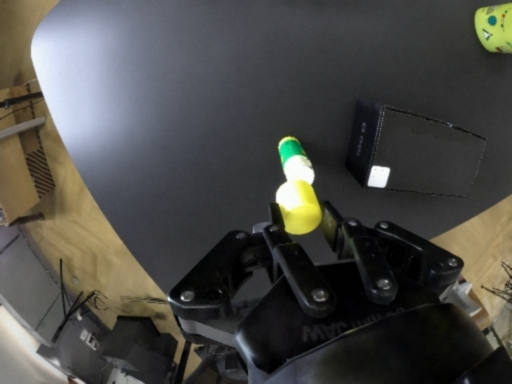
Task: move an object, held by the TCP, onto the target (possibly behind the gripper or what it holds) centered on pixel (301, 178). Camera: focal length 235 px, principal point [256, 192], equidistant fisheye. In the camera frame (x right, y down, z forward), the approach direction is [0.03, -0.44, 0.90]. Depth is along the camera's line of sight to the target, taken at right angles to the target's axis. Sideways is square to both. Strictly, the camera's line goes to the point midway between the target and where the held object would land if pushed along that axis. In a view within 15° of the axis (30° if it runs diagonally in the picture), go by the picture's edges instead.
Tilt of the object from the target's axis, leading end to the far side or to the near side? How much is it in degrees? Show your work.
If it were straight, the object would be seen about 28° from end-on
It's seen about 38° from end-on
Its back end leans 38 - 28 = 10° to the far side, so its leading end points to the near side
Answer: near side, 10°
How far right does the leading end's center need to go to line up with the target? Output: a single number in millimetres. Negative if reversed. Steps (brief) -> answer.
Leading end at [295, 195], target at [301, 178]
Gap along the axis ≈ 35.5 mm
Pushed straight on, it lands at [290, 178]
Its miss has a component of 10.1 px left
Scale that way ≈ 1.06 px/mm
Offset = 10.1 / 1.06 = 9.5 mm
Answer: 9.5
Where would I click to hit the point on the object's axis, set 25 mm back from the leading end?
[300, 216]
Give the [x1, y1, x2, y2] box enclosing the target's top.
[287, 165, 314, 190]
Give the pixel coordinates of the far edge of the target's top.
[304, 189]
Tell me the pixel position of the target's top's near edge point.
[297, 166]
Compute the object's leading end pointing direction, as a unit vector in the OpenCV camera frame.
[-0.03, -0.59, 0.81]
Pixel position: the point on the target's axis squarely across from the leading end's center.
[307, 195]
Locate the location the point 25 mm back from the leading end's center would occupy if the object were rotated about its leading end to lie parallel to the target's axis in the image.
[299, 211]
